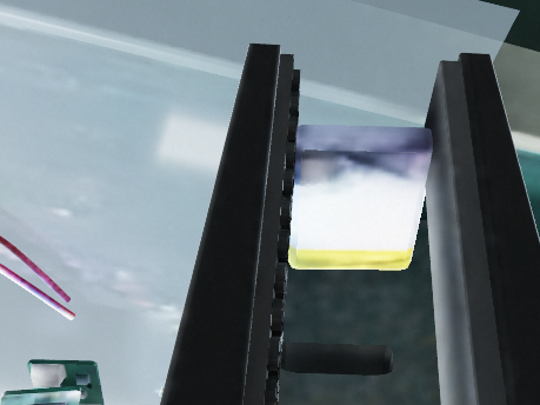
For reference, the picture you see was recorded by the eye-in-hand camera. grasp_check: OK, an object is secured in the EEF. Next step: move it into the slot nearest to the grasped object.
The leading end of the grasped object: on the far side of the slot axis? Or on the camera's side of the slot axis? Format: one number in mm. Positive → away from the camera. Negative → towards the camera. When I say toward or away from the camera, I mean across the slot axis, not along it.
3.4
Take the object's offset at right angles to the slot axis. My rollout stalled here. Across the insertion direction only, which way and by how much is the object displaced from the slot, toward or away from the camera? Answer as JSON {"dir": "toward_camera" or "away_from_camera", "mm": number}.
{"dir": "away_from_camera", "mm": 3.4}
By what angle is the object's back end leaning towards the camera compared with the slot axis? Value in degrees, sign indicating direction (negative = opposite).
2
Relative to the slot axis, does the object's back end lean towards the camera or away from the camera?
towards
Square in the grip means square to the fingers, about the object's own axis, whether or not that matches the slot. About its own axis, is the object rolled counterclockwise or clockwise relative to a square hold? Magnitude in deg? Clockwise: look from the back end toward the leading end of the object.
counterclockwise, 1°
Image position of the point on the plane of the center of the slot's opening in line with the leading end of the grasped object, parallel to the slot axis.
(337, 341)
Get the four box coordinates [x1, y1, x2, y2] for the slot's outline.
[278, 342, 394, 375]
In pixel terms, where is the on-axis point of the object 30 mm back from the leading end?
(363, 147)
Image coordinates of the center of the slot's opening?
(336, 358)
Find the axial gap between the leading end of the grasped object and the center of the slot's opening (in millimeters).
26.1 mm
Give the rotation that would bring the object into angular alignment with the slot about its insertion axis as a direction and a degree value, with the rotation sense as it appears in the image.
clockwise 2 deg
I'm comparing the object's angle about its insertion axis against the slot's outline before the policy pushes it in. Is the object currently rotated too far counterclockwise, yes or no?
Yes.
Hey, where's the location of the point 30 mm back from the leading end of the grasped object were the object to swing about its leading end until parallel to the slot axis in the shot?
(365, 142)
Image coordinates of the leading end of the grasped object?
(349, 260)
